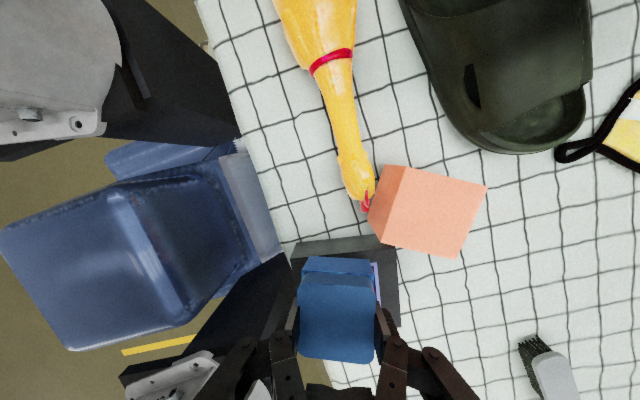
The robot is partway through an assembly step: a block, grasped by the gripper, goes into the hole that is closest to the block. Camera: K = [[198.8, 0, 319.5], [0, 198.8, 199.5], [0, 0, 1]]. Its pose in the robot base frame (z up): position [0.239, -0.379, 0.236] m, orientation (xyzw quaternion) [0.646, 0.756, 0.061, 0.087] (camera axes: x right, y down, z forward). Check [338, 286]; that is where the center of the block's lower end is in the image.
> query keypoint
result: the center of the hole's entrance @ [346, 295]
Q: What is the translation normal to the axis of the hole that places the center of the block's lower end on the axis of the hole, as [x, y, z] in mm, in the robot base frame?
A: [15.3, 12.3, 0.0]
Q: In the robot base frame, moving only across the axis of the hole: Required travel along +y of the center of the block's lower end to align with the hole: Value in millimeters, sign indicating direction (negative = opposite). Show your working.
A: Move right ≈ 8.0 mm, along [-0.25, 0.97, 0.00]
Move to the far side ≈ 17.9 mm, along [0.97, 0.25, 0.00]
y: 8.0 × 0.97 + 17.9 × 0.25 = 12.2 mm
Final answer: 12.2
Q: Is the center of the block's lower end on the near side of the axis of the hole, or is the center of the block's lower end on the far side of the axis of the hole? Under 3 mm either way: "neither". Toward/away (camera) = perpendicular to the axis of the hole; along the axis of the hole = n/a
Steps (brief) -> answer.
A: Leading end at [338, 286], hole at [346, 295]
Gap along the axis ≈ 9.6 mm
Pushed straight in, it lands at [337, 281]
Its miss has a component of 14.7 px to the near side
Scale that way ≈ 0.82 px/mm
Offset = 14.7 / 0.82 = 17.9 mm
Final answer: near side
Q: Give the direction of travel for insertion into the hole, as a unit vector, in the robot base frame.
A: [0.00, 0.00, -1.00]
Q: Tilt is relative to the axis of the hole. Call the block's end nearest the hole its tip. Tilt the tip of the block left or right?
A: Left
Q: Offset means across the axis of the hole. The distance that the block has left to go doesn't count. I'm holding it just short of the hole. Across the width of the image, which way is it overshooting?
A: To the left.
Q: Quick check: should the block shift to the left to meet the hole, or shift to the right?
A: It should shift to the right.
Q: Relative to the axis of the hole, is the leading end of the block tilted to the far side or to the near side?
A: far side
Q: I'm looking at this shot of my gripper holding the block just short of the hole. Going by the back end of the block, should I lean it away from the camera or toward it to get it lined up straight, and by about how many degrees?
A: Away from the camera, 10°
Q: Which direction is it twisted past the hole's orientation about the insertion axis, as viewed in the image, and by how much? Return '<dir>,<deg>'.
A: clockwise,8
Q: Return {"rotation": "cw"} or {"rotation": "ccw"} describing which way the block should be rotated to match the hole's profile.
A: {"rotation": "ccw"}
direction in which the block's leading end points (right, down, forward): [0.14, -0.04, 0.99]
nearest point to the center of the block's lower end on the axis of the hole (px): [347, 301]
